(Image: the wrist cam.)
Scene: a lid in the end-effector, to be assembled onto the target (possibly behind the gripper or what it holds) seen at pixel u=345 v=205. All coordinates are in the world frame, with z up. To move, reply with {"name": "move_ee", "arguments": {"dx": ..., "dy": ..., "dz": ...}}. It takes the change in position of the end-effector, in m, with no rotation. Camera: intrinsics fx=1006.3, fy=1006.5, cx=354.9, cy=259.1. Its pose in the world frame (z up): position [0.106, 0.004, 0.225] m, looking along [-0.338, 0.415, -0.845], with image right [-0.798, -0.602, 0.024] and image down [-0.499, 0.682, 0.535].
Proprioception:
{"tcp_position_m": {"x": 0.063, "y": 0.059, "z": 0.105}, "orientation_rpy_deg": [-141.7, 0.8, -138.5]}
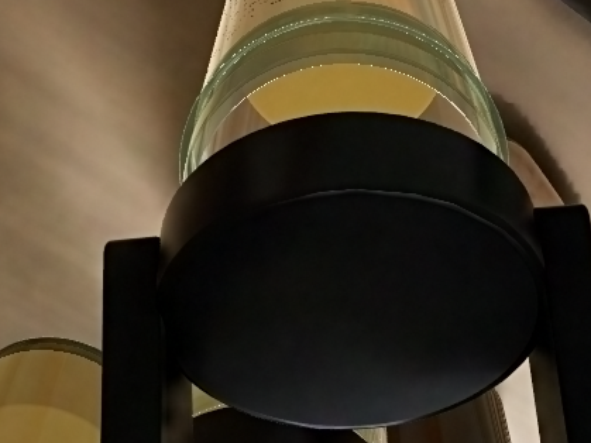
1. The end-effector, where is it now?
{"x": 0.063, "y": 0.059, "z": 0.105}

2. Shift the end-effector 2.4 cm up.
{"name": "move_ee", "arguments": {"dx": 0.000, "dy": 0.000, "dz": 0.024}}

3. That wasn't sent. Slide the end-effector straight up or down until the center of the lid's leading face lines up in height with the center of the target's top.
{"name": "move_ee", "arguments": {"dx": 0.000, "dy": 0.000, "dz": -0.008}}
